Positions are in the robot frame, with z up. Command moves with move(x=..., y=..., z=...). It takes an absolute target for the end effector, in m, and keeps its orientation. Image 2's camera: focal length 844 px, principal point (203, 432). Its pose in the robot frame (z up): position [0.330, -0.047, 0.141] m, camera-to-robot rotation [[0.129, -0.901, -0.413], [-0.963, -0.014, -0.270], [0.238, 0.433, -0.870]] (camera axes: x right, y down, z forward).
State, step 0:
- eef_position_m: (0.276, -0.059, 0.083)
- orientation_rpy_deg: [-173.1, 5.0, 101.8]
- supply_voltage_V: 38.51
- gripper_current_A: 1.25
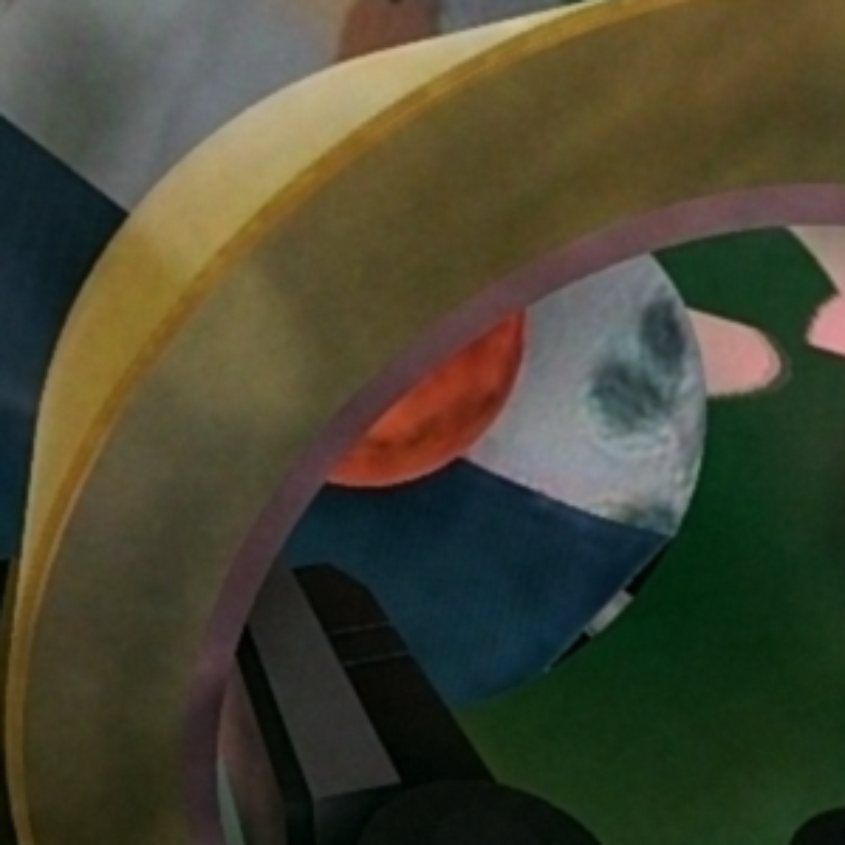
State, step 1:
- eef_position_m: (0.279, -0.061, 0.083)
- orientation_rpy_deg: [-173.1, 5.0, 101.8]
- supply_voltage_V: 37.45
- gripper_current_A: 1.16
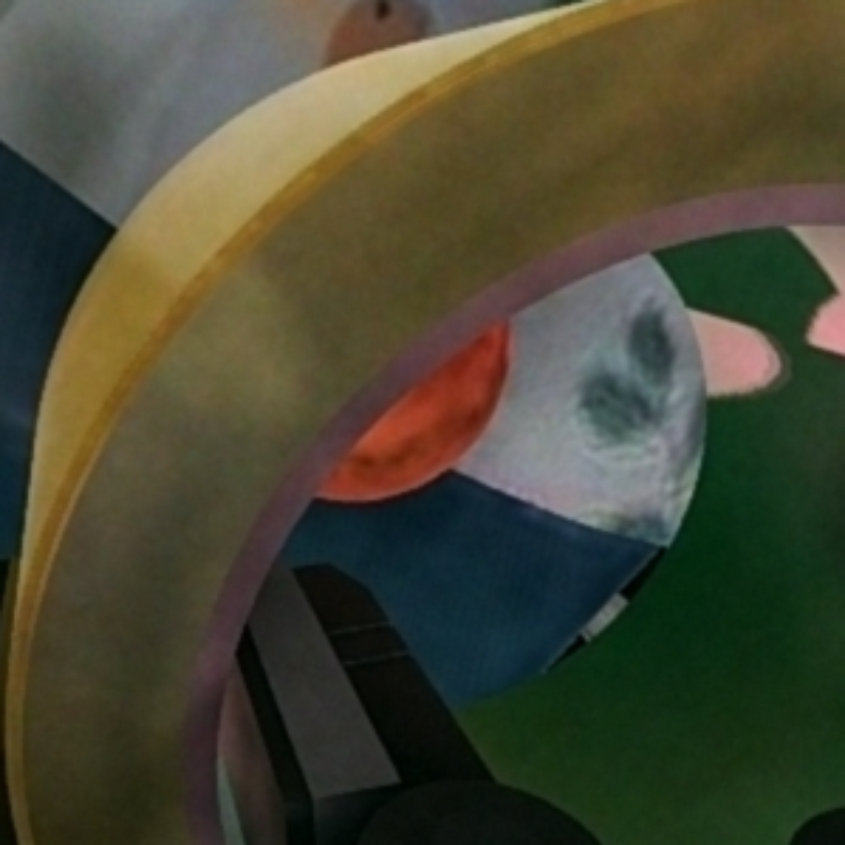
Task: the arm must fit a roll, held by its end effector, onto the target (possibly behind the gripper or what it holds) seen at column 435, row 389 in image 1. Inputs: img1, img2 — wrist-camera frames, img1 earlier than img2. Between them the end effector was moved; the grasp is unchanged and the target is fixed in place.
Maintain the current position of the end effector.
move(x=0.279, y=-0.061, z=0.083)

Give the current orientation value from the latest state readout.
[-173.1, 5.0, 101.8]

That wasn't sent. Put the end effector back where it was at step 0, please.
move(x=0.276, y=-0.059, z=0.083)
